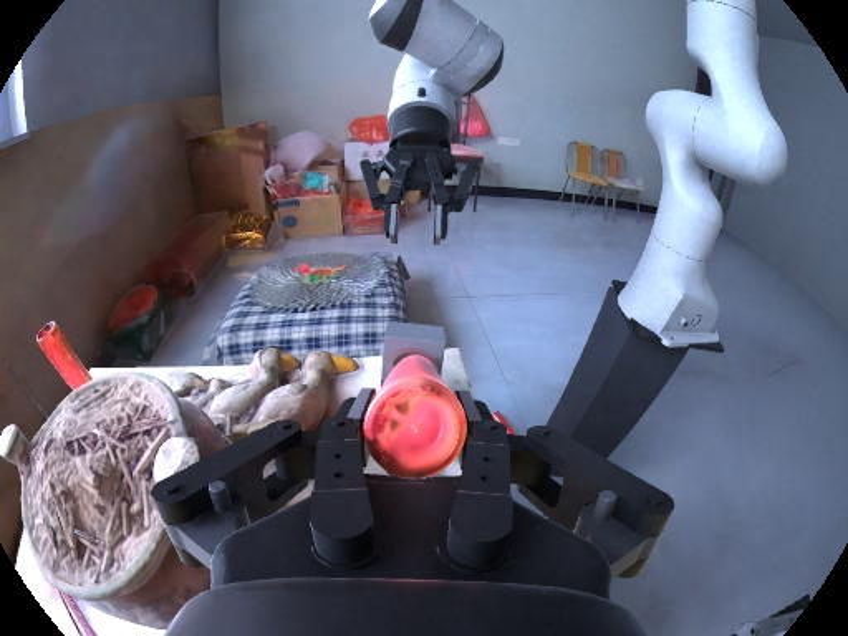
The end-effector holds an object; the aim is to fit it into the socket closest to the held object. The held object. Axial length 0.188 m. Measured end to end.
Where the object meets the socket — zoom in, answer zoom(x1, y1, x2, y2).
zoom(280, 340, 500, 560)
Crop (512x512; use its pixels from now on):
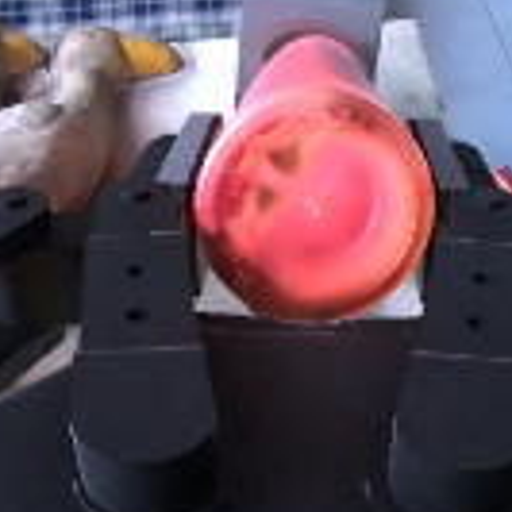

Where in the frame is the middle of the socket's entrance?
x=306, y=71

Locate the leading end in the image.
x=315, y=82

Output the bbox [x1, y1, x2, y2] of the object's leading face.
[268, 35, 362, 127]

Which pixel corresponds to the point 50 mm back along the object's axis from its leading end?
x=316, y=96

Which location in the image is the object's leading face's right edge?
x=362, y=83

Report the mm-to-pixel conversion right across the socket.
2.5

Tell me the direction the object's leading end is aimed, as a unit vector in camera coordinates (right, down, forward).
[-0.03, 0.07, 1.00]

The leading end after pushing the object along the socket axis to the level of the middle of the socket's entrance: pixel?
x=315, y=71

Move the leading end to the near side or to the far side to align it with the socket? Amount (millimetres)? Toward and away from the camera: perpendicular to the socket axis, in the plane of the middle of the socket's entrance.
Far side, 0.3 mm

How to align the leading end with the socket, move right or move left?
Left

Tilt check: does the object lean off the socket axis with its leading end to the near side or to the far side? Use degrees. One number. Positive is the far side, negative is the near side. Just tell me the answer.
24.3
